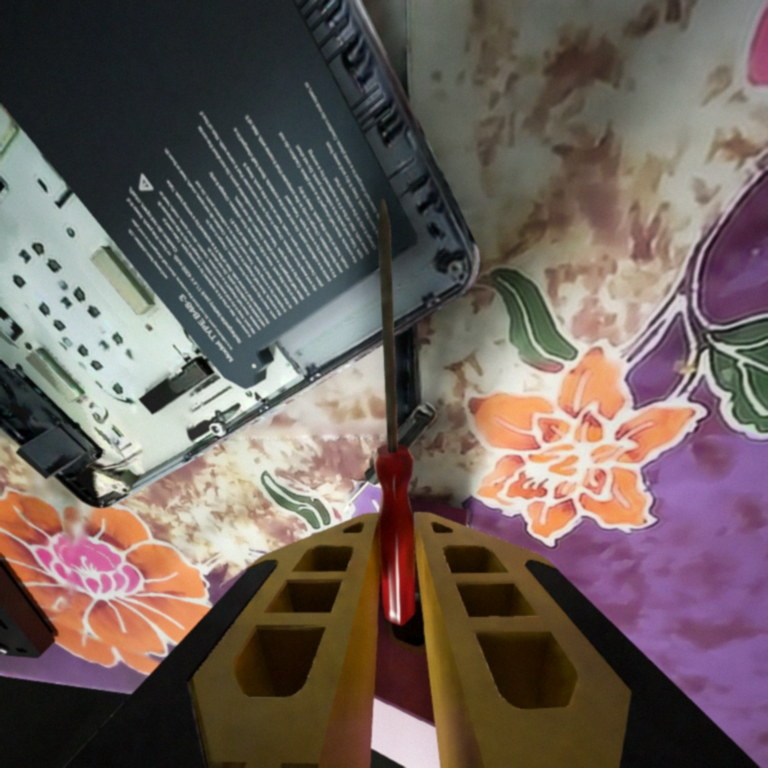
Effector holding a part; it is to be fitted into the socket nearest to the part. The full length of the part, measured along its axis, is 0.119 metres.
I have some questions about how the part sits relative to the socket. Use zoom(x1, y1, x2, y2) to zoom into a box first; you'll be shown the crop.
zoom(310, 460, 550, 700)
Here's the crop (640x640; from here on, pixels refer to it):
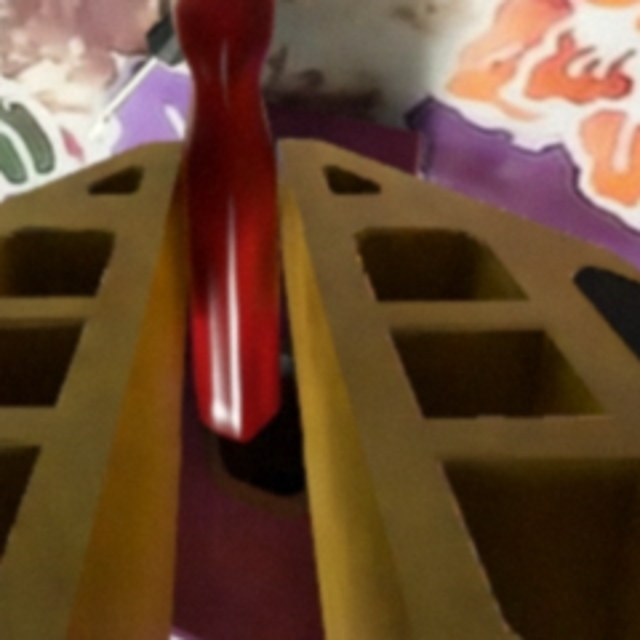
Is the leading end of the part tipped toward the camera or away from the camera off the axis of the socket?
toward
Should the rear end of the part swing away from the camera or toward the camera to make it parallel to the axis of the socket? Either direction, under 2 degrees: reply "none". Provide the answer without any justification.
toward
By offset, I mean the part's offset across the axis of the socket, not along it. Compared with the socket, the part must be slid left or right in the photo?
Right
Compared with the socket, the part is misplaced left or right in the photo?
Left
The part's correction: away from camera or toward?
Away from the camera.
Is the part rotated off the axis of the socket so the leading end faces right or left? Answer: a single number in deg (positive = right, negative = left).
-1
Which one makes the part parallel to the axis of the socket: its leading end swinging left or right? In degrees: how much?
right, 1 degree
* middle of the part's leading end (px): (238, 409)
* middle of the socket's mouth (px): (273, 417)
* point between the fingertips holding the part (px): (229, 175)
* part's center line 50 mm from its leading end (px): (223, 44)
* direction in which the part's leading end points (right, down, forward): [0.04, 0.97, 0.24]
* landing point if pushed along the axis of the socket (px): (240, 446)
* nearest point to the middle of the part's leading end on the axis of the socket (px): (271, 380)
